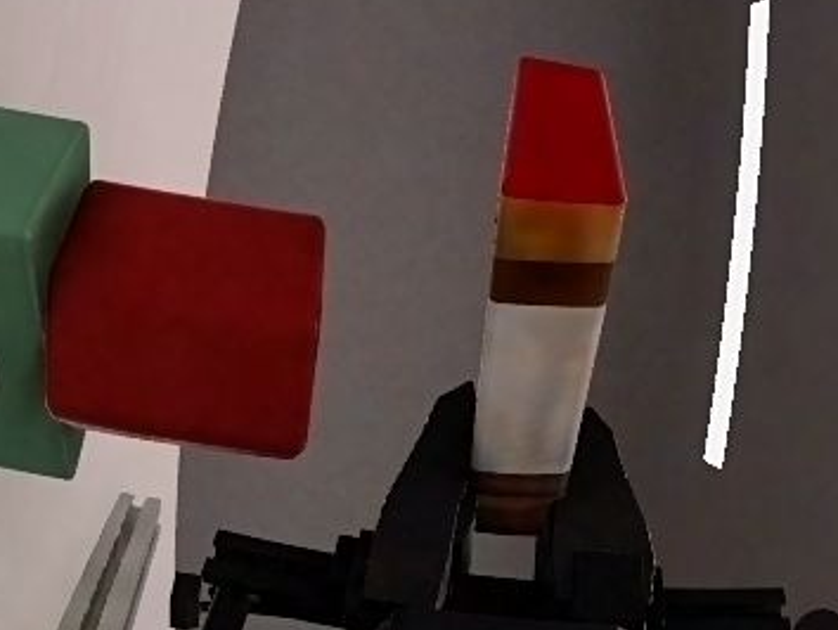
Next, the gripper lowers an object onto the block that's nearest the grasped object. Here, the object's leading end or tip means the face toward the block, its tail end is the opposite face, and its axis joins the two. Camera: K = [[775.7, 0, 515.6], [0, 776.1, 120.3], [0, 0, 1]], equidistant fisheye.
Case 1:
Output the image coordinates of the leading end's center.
[487, 299]
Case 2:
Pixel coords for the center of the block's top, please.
[311, 339]
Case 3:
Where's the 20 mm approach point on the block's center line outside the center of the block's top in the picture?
[426, 352]
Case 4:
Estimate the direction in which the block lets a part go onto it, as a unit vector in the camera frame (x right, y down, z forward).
[-0.95, -0.16, -0.28]
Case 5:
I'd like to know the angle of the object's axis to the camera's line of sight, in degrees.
89.5
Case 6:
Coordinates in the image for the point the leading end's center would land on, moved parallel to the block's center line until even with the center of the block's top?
[318, 278]
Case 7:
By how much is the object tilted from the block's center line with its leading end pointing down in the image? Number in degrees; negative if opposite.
-1.4
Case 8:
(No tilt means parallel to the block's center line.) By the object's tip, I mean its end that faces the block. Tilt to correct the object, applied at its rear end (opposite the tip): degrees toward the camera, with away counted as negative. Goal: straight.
-16.4°
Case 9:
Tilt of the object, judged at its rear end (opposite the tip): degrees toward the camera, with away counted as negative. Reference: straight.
16.4°
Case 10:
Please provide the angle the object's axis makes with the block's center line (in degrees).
16.4
